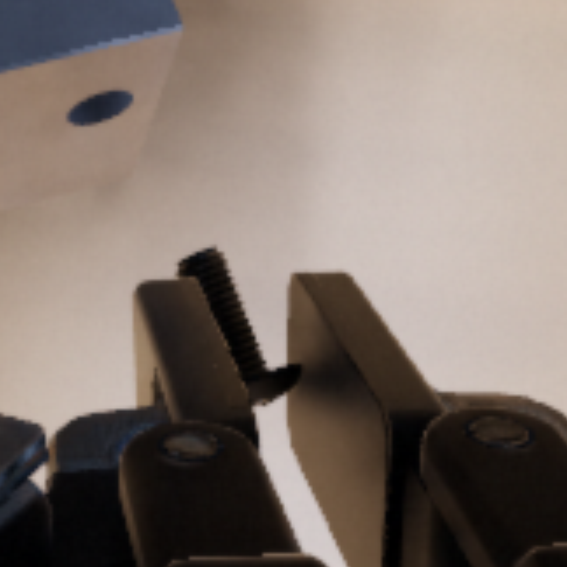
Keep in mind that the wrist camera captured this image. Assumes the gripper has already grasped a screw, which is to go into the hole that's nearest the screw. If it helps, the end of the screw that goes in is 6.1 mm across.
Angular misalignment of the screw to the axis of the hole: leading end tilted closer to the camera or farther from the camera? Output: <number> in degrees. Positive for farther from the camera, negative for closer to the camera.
-9
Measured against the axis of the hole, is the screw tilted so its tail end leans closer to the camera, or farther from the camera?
Farther
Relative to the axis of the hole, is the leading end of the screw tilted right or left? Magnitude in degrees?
0 deg
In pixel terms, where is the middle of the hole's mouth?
(100,108)
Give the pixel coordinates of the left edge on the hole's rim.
(67,120)
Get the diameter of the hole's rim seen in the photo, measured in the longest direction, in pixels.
70
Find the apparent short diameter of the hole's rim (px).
28
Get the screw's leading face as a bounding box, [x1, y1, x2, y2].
[171, 244, 220, 263]
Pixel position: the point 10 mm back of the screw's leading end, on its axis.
(227,336)
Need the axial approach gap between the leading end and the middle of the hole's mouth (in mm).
20.8
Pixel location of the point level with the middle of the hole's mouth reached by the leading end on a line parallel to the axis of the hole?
(137,101)
